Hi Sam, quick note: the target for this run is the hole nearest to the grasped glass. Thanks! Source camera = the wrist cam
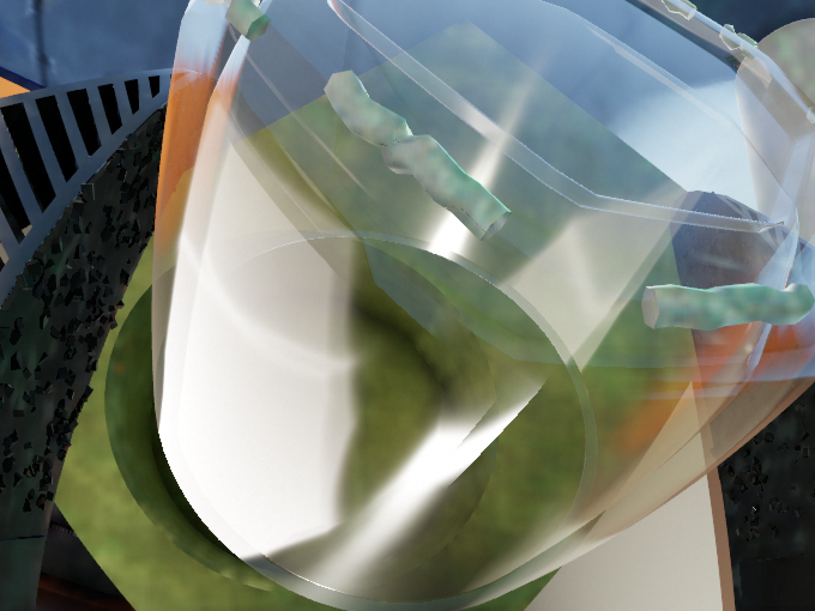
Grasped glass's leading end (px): (391, 395)
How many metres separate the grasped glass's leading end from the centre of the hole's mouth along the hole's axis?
Unclear when looking along the axis: about 0.0080 to 0.0200 m. A side view would help.
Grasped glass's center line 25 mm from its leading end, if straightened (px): (418, 353)
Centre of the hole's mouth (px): (301, 401)
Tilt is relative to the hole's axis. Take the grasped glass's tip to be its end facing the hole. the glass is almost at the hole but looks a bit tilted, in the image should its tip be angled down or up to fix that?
its tip should be angled up.
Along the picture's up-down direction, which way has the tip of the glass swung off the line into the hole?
Downward
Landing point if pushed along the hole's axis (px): (378, 414)
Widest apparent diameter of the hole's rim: 399 px
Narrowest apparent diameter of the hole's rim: 359 px
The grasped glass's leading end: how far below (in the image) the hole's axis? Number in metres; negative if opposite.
0.0004
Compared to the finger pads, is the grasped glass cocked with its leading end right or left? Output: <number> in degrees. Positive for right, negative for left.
0
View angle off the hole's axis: 11°
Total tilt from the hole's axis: 16°
